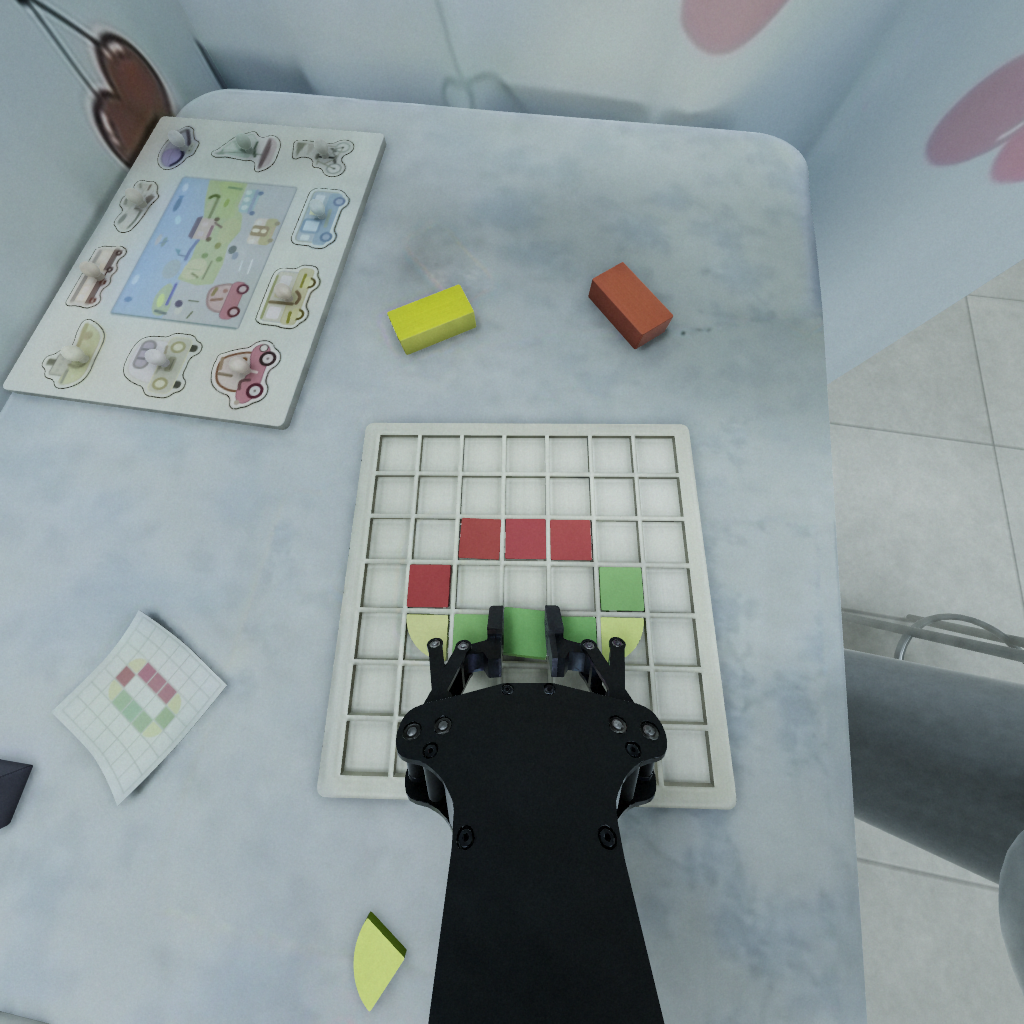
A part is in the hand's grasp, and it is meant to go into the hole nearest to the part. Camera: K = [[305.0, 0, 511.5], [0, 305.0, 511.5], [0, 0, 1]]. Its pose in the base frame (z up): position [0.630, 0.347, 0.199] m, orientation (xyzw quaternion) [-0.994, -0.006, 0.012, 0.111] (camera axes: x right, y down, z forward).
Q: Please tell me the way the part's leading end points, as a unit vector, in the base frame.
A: [0.00, -0.49, -0.87]

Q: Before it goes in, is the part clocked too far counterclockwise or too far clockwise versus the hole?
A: clockwise

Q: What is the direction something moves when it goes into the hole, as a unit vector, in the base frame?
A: [0.00, 0.00, -1.00]

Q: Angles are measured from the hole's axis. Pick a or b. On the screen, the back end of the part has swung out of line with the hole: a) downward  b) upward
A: b

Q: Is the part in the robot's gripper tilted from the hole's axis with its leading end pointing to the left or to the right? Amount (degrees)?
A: Hard to tell from this view: probably between 6 degrees left and 23 degrees right. A closer look or another angle would help.

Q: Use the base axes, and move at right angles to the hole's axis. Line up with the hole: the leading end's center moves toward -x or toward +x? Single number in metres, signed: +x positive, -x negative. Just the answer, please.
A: 0.0006

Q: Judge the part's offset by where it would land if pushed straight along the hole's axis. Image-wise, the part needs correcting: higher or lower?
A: Lower

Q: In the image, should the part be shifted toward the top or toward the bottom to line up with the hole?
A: Toward the bottom

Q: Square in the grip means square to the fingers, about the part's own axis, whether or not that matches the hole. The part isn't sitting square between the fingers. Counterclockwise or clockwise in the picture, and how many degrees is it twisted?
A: Clockwise, 7°

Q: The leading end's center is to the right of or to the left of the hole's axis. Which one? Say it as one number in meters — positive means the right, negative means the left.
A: -0.0006

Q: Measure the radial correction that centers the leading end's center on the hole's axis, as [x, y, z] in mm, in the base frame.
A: [0.6, -4.6, 0.0]

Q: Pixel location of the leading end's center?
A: [524, 633]

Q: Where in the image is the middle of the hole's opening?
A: [525, 638]

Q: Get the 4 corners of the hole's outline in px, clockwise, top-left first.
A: [502, 614], [547, 615], [547, 663], [501, 662]

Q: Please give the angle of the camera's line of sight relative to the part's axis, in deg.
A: 20

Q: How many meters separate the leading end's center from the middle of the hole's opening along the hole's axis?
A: Unclear from nearly end-on: probably 0.0010 to 0.0220 m. A side view would settle it.

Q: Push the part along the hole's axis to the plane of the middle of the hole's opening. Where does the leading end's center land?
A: [523, 630]
